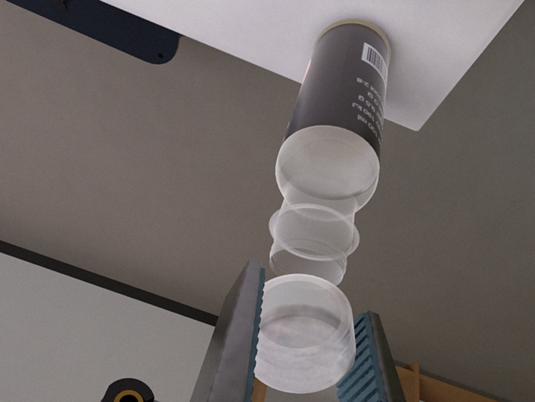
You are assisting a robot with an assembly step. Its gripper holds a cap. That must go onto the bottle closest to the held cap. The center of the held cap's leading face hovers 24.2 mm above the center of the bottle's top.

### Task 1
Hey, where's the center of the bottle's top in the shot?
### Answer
[306, 264]

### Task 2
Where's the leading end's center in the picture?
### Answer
[297, 316]

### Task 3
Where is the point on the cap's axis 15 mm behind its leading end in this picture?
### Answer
[298, 344]

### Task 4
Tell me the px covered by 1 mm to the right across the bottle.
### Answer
2.3

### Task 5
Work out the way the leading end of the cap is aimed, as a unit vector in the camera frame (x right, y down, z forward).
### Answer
[0.05, -0.42, 0.91]

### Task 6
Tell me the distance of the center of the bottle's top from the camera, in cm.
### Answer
17.5 cm

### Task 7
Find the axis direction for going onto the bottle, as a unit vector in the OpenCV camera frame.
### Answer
[0.23, -0.74, 0.63]

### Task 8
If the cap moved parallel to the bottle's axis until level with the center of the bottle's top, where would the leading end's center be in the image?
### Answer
[307, 264]

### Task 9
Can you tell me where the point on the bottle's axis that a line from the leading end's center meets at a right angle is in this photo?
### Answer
[296, 315]

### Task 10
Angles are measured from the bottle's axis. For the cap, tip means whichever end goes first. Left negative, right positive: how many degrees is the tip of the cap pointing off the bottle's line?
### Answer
-9°

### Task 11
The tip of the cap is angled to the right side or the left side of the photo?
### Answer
It is angled to the left side.

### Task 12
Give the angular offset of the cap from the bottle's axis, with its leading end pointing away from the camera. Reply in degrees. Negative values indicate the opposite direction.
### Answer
25

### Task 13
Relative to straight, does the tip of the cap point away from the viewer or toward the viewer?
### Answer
away

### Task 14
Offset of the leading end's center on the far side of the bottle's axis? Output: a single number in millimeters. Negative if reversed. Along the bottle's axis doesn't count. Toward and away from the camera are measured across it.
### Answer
0.0

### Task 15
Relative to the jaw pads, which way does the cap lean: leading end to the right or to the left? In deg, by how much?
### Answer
1° right
